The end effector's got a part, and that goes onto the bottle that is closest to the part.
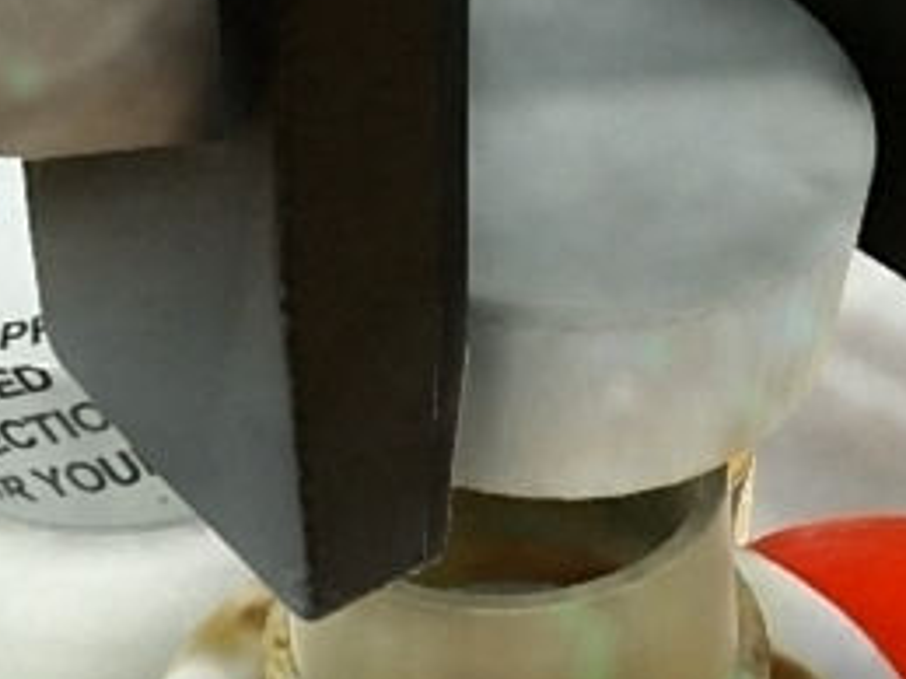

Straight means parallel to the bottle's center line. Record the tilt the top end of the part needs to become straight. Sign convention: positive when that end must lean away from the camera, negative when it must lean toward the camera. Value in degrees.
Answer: 11°
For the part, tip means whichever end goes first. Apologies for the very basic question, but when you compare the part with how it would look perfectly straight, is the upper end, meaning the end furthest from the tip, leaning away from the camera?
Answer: No
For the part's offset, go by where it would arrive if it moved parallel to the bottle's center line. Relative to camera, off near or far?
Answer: Far
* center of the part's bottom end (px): (521, 279)
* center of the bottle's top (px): (497, 461)
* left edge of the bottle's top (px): (275, 467)
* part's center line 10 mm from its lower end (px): (546, 117)
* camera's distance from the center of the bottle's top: 11.2 cm
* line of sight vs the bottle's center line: 51 degrees
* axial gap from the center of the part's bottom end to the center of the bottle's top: 10.3 mm
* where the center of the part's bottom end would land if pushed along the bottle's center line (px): (529, 451)
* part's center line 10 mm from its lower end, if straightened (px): (512, 93)
